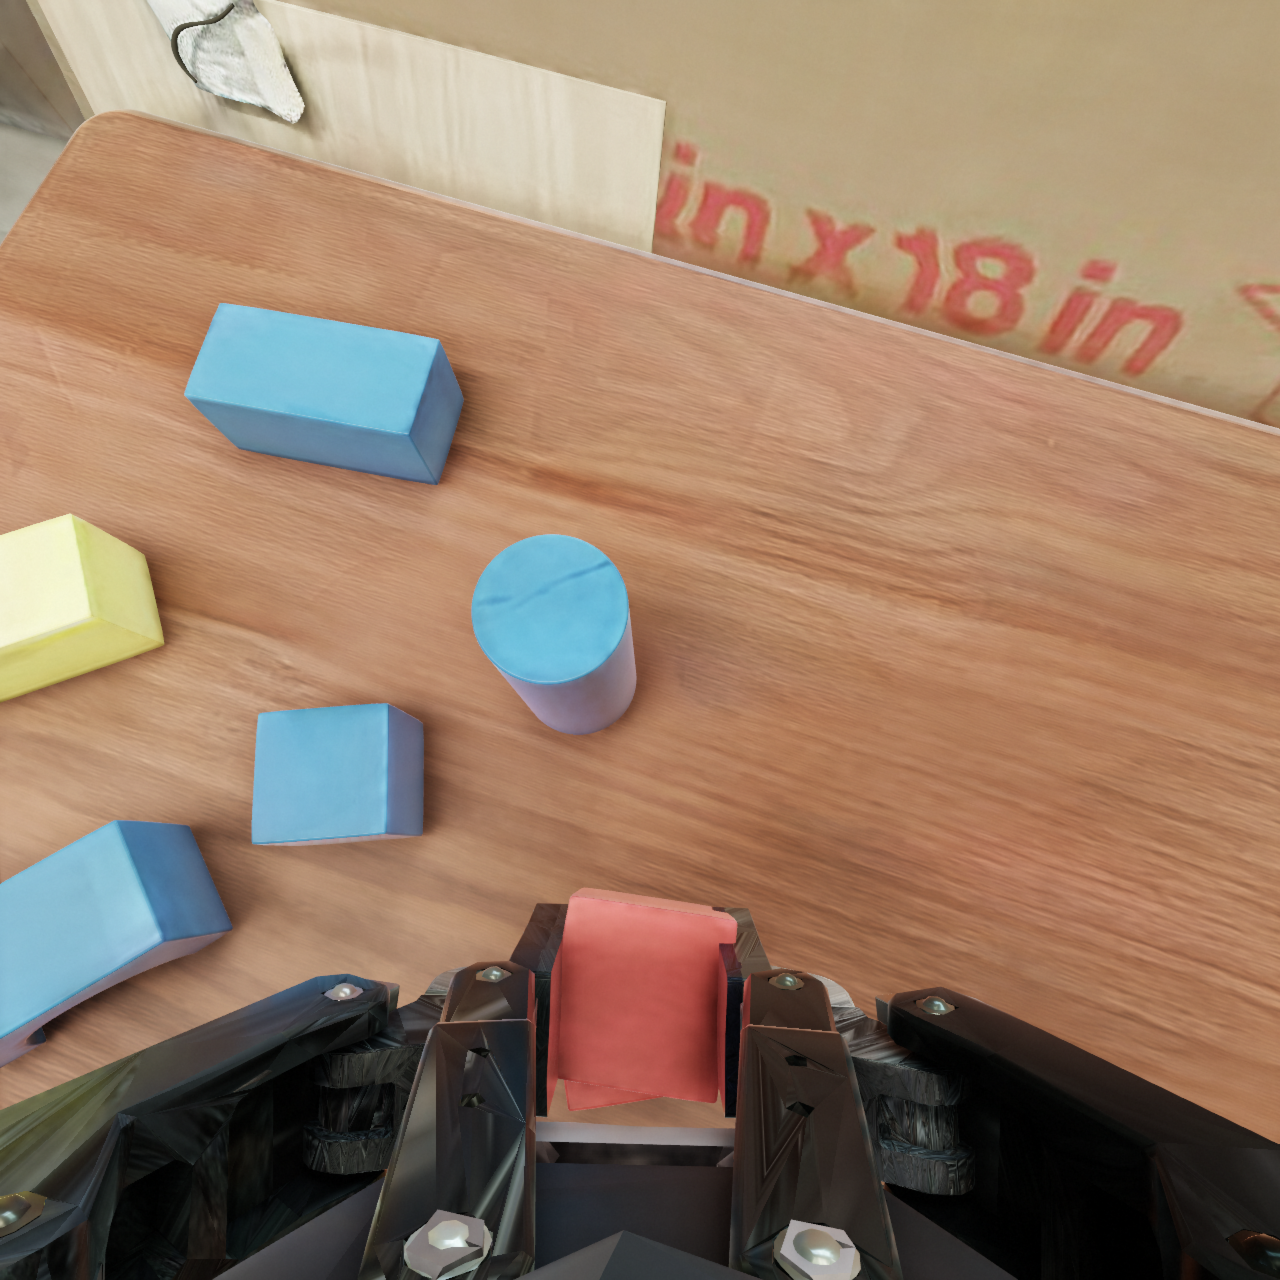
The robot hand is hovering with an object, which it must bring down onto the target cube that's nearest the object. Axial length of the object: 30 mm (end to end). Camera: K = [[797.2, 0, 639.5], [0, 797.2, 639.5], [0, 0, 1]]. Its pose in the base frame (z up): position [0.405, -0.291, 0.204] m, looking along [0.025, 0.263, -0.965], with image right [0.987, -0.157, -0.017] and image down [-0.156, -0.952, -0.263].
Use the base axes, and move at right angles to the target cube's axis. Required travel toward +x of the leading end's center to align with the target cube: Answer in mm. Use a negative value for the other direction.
-4.0
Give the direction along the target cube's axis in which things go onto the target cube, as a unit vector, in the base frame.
[0.00, 0.00, -1.00]
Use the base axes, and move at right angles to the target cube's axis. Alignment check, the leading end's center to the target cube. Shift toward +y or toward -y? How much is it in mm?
-y, 9.0 mm
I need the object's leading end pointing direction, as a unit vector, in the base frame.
[-0.01, 0.03, -1.00]
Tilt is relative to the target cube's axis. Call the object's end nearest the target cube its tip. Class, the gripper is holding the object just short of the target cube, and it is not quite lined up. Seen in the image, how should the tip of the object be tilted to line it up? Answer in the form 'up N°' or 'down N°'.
down 2°
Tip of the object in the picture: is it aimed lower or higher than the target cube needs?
higher
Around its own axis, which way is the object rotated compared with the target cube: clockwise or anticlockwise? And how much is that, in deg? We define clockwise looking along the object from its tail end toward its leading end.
Clockwise, 18°
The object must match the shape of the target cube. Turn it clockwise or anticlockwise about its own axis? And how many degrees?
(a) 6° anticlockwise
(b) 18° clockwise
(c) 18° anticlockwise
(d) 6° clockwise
c
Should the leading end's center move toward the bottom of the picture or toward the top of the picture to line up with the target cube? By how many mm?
Down, 9.5 mm
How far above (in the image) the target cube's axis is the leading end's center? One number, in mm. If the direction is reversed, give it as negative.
9.5
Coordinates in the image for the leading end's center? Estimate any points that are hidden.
[641, 970]
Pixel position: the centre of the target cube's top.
[628, 1020]
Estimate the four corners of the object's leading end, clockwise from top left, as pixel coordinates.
[582, 885], [722, 907], [704, 1058], [558, 1034]
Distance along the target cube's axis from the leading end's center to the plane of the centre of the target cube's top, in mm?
Hard to tell from nearly end-on: roughly 0 to 16 mm. A look from the side would help.
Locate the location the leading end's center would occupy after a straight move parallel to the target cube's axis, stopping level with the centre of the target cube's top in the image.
[641, 969]
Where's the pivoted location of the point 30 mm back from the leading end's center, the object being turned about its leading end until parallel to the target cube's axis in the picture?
[639, 994]
